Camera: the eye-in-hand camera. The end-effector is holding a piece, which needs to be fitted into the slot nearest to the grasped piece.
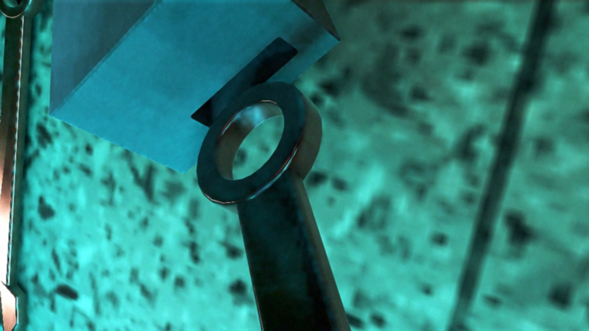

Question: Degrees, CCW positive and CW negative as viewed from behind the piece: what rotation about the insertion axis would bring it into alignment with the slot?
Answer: 5.5°
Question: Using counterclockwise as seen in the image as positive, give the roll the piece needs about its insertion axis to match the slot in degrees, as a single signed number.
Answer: 5.5
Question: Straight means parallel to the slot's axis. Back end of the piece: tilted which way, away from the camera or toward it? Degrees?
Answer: Toward the camera, 5.4°
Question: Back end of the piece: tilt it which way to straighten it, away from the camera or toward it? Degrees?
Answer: Away from the camera, 5.4°
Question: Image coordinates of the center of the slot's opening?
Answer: (243, 85)
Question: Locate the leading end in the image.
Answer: (245, 103)
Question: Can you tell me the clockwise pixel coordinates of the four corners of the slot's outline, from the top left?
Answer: (189, 117), (278, 35), (299, 51), (211, 128)
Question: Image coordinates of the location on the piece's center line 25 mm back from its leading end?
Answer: (264, 175)
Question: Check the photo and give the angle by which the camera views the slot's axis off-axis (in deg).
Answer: 43.0
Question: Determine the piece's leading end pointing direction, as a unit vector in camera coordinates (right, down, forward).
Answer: [-0.22, -0.70, 0.68]
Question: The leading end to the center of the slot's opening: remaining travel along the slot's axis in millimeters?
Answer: 7 mm
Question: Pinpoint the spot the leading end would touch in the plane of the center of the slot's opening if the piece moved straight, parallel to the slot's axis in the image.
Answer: (240, 85)
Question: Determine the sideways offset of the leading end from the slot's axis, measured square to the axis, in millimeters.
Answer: 1
